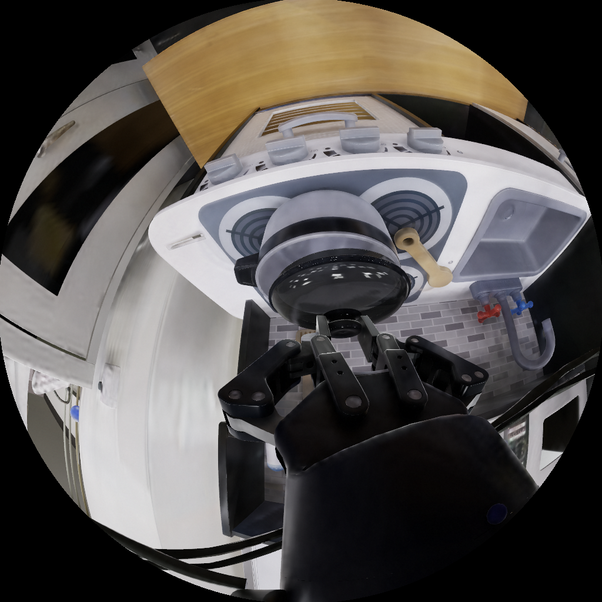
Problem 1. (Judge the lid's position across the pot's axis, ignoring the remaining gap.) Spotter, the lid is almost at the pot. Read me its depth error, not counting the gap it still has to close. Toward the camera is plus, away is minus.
-4 mm
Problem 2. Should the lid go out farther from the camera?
No
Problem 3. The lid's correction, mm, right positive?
-9 mm
